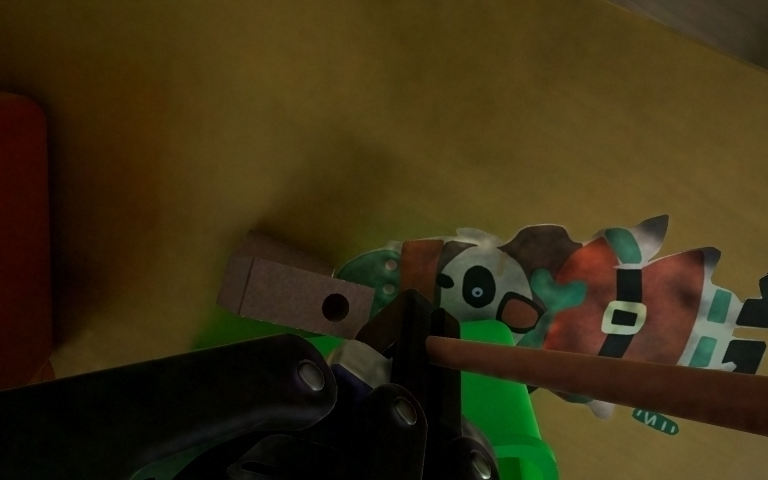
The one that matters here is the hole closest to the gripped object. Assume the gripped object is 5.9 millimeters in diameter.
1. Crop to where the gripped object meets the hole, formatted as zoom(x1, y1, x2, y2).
zoom(300, 240, 450, 390)
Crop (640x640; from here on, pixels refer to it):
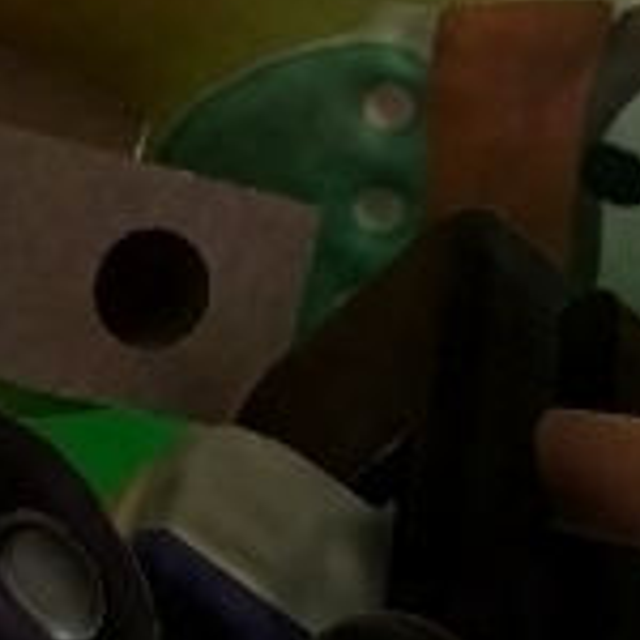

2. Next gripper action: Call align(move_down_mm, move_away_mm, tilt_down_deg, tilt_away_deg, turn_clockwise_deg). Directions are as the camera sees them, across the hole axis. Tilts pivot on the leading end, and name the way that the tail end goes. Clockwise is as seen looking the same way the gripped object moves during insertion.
align(-6.0, -9.0, 4, 1, 0)

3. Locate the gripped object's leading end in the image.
[263, 419]

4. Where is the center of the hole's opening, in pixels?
[152, 289]

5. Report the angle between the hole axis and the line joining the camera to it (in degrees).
18.9

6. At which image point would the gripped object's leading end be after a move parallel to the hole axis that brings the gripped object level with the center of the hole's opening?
[249, 414]

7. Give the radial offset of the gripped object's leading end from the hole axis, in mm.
11
